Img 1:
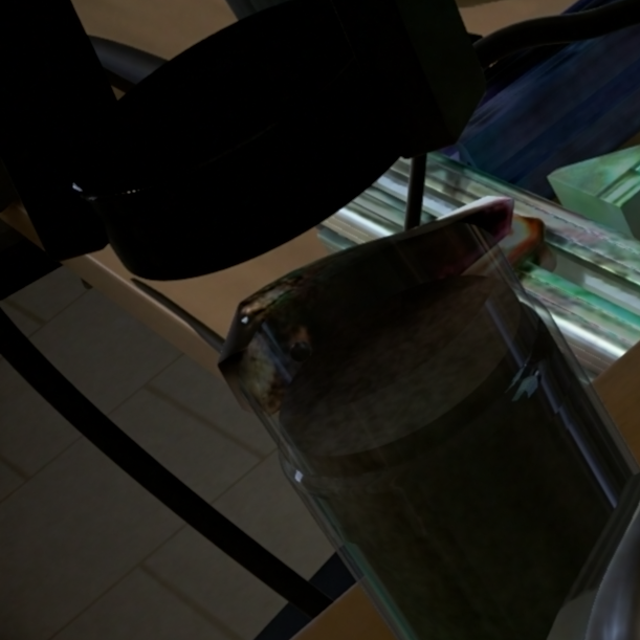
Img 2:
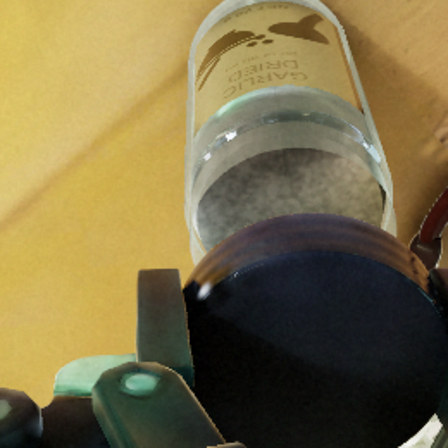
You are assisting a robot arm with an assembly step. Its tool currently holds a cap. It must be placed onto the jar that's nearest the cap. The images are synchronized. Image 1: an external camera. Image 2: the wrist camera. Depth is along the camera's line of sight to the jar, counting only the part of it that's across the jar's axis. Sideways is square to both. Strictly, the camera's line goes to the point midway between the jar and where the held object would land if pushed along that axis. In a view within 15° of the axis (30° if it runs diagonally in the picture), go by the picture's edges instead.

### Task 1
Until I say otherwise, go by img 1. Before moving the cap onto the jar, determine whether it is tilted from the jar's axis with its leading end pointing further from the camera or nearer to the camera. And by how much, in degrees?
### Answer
2.3 degrees nearer
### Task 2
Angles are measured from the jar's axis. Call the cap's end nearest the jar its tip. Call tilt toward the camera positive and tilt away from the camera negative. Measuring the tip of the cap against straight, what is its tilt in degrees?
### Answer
+2.3°
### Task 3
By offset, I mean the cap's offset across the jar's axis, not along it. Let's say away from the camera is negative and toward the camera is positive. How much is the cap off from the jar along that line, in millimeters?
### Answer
+1.9 mm
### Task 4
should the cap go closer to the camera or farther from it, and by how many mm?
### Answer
farther from the camera, 1.9 mm
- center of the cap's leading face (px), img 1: x=276, y=172
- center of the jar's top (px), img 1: x=398, y=362
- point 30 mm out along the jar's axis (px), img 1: x=287, y=187
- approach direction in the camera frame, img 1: [0.41, 0.74, 0.53]
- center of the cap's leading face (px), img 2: x=305, y=325
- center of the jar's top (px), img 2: x=288, y=216
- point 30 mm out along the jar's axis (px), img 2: x=301, y=305
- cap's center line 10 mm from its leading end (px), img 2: x=310, y=361
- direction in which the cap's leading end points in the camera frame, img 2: [0.08, -0.52, 0.85]
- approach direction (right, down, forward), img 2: [0.07, -0.55, 0.83]
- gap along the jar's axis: 33.3 mm
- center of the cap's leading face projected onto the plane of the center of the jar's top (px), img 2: x=291, y=224
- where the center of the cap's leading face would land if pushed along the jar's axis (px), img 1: x=400, y=369
